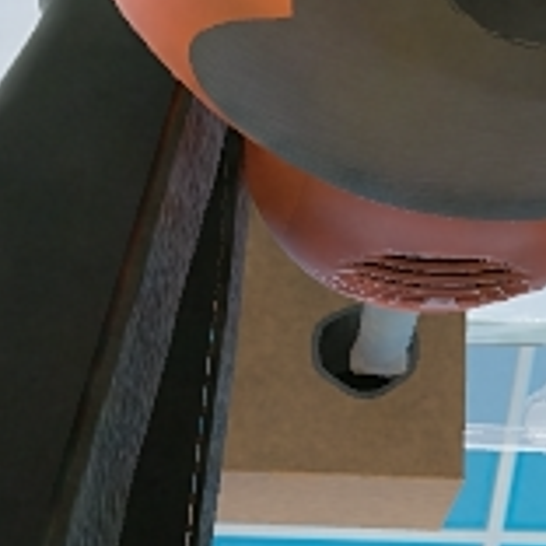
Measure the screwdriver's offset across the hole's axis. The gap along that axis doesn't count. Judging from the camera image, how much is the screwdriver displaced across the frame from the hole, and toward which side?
1.2 mm toward the right
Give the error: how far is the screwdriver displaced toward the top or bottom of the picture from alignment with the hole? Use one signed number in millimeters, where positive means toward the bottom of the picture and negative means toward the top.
+2.8 mm
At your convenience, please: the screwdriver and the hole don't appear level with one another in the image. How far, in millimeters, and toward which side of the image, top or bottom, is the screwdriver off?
Toward the bottom, 2.8 mm
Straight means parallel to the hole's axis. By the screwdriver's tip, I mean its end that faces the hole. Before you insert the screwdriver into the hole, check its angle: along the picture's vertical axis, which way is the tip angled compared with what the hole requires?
Up
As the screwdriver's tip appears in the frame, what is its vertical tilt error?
Tip tilted up
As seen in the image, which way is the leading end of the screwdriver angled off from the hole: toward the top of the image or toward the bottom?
top
